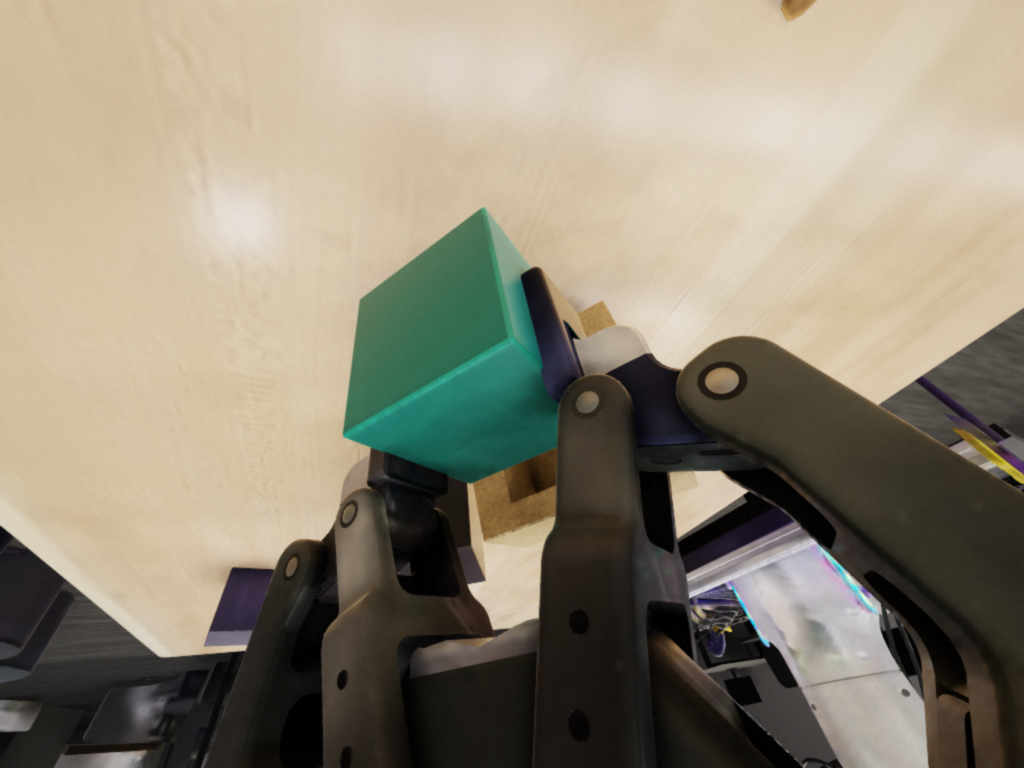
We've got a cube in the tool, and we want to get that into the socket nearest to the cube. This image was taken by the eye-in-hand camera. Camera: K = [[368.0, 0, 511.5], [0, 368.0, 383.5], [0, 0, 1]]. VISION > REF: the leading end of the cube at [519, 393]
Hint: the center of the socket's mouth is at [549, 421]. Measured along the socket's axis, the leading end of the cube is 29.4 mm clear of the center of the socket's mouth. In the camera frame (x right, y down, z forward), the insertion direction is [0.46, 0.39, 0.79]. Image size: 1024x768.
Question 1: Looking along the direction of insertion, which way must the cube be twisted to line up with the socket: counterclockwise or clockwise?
counterclockwise
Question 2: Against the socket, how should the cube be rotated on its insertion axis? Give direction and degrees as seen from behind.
Anticlockwise 3°
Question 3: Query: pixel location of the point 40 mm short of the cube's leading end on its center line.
[431, 324]
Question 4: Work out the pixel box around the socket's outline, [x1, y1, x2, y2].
[485, 346, 632, 503]
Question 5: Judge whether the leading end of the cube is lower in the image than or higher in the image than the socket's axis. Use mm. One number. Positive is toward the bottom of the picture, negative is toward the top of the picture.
0.9
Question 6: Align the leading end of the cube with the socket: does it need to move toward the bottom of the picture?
No
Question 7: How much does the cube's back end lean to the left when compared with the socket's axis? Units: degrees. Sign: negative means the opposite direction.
5
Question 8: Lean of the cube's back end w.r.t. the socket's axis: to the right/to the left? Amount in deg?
Left, 5 deg
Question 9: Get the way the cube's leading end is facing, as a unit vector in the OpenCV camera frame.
[0.53, 0.43, 0.73]
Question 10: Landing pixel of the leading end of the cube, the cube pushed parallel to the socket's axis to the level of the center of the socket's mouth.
[553, 422]
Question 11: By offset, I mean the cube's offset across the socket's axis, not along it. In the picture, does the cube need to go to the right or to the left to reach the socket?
It needs to go to the left.
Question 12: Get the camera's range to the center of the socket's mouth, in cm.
14.2 cm
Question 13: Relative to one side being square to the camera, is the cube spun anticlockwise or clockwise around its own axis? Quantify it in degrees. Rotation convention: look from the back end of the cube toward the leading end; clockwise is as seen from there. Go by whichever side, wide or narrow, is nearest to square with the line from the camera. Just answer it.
Clockwise, 32 deg
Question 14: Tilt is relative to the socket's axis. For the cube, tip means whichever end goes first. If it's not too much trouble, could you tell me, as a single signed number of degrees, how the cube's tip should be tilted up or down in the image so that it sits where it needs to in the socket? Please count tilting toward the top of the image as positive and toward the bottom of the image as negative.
+3°
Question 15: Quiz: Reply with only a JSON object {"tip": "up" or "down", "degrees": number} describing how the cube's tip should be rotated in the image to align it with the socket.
{"tip": "up", "degrees": 3}
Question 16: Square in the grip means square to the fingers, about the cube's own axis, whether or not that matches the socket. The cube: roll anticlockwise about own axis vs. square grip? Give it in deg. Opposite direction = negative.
-1
